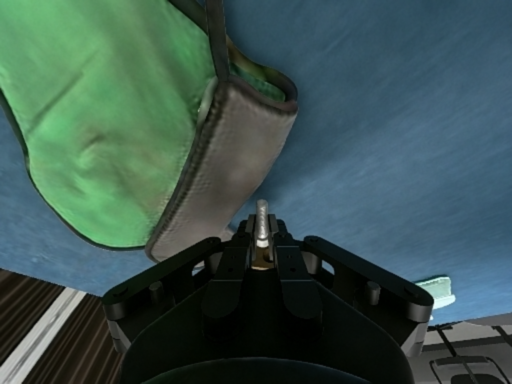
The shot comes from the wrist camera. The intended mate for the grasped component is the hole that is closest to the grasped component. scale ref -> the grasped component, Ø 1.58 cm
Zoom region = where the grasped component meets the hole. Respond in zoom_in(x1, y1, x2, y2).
zoom_in(220, 190, 320, 290)
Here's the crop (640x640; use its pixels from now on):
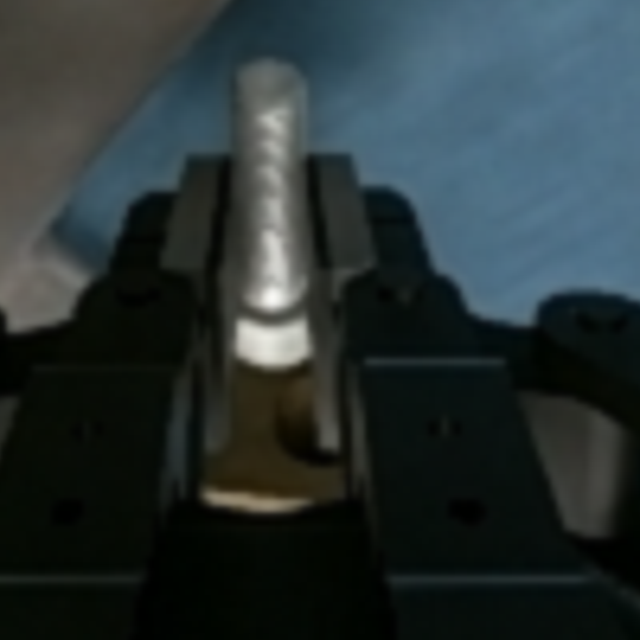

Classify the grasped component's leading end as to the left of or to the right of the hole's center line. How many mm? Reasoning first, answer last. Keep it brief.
Leading end at (272, 326), hole at (323, 418)
Gap along the axis ≈ 22.1 mm
Pushed straight in, it lands at (290, 407)
Its miss has a component of 29.7 px to the left
Scale that way ≈ 6.11 px/mm
Offset = 29.7 / 6.11 = 4.9 mm
So: 4.9 mm left

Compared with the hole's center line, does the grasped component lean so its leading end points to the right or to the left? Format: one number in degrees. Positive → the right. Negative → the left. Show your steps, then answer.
Leading end at (272, 326)
30 mm back along its center line: (269, 188)
If it were straight, that would be at (242, 195)
The difference has a component of 27.6 px to the right
At about 7.32 px/mm, that's 27.6 / 7.32 = 3.8 mm
Its back end leans asin(3.8 / 30) = 7° that way, so its leading end points to the left
So: -7

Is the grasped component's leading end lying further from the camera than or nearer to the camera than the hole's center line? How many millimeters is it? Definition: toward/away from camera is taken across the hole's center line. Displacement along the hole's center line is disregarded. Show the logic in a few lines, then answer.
Leading end at (272, 326), hole at (323, 418)
Gap along the axis ≈ 22.1 mm
Pushed straight in, it lands at (290, 407)
Its miss has a component of 17.9 px further from the camera
Scale that way ≈ 5.5 px/mm
Offset = 17.9 / 5.5 = 3.3 mm
So: 3.3 mm further

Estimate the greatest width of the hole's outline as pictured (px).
103

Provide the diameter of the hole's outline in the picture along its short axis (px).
93

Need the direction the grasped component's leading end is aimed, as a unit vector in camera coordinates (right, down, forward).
[0.04, 0.80, 0.60]

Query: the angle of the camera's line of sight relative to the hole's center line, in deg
32
